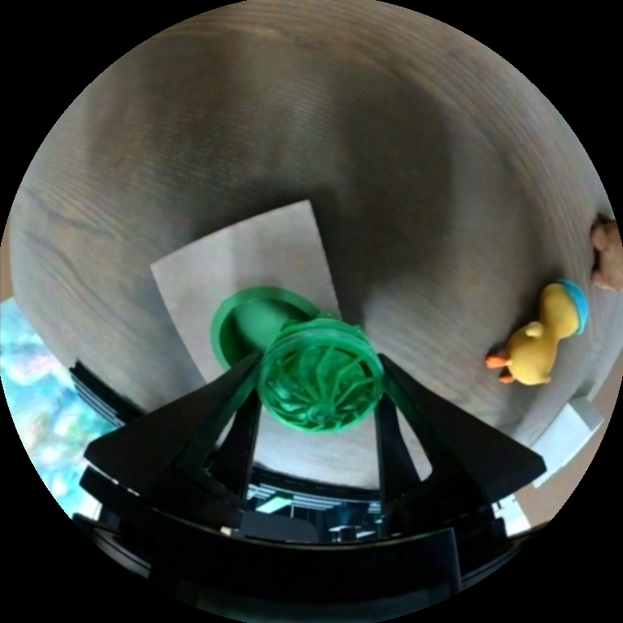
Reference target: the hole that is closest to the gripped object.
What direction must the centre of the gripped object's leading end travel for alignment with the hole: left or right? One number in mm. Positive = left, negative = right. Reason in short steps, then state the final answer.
Leading end at (320, 360), hole at (269, 348)
Gap along the axis ≈ 1.9 mm
Pushed straight in, it lands at (319, 358)
Its miss has a component of 51.9 px right
Scale that way ≈ 2.09 px/mm
Offset = 51.9 / 2.09 = 24.8 mm
Answer: 24.8

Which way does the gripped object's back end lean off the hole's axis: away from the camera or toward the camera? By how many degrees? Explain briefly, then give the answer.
Leading end at (320, 360)
30 mm back along its center line: (320, 404)
If it were straight, that would be at (320, 407)
The difference has a component of 3.0 px toward the camera
At about 1.87 px/mm, that's 3.0 / 1.87 = 1.6 mm
Its back end leans asin(1.6 / 30) = 3° that way, so its leading end points away from the camera
Answer: Toward, 3 degrees

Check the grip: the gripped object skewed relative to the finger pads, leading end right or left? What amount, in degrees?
0 degrees

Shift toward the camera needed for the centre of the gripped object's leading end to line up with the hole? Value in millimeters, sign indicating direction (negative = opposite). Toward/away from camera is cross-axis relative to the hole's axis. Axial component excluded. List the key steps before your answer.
Leading end at (320, 360), hole at (269, 348)
Gap along the axis ≈ 1.9 mm
Pushed straight in, it lands at (319, 358)
Its miss has a component of 0.8 px away from the camera
Scale that way ≈ 1.72 px/mm
Offset = 0.8 / 1.72 = 0.5 mm
Answer: 0.5
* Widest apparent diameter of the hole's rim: 107 px
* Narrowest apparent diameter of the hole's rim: 88 px
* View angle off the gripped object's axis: 32 degrees
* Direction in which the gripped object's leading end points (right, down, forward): [0.03, -0.33, 0.94]
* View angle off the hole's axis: 35 degrees
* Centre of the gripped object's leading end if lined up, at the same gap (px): (268, 350)
